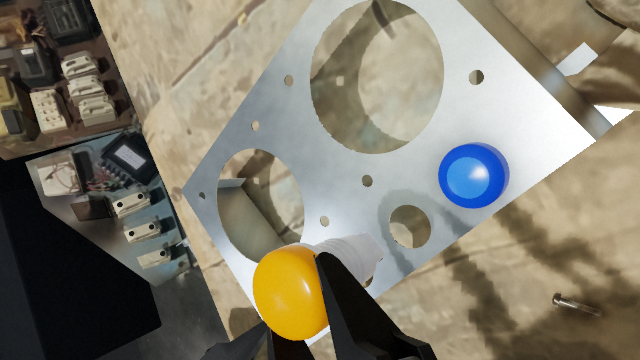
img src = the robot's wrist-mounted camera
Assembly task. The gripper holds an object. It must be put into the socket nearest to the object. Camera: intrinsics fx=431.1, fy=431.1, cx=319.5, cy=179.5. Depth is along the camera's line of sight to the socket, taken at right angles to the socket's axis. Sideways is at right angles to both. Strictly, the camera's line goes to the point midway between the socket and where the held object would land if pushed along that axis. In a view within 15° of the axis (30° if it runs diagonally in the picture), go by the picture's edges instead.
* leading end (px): [366, 251]
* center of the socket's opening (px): [409, 226]
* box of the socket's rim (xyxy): [388, 204, 431, 248]
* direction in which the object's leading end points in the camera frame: [0.58, -0.14, 0.80]
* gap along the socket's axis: 49.5 mm
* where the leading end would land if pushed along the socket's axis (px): [416, 221]

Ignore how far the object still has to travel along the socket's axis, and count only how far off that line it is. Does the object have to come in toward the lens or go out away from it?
out

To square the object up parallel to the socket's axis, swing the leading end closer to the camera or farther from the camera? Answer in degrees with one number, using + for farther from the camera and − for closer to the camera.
0.4

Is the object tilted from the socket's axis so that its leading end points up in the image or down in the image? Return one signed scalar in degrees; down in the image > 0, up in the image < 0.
1.2

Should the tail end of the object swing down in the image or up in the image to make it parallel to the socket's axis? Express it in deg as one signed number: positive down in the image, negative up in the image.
1.2

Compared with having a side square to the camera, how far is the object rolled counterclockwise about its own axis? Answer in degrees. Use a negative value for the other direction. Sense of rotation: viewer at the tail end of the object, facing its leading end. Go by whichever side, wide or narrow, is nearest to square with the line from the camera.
10.9

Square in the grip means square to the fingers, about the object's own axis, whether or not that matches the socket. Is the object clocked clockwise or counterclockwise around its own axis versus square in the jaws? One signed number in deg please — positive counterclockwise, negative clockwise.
-1.4
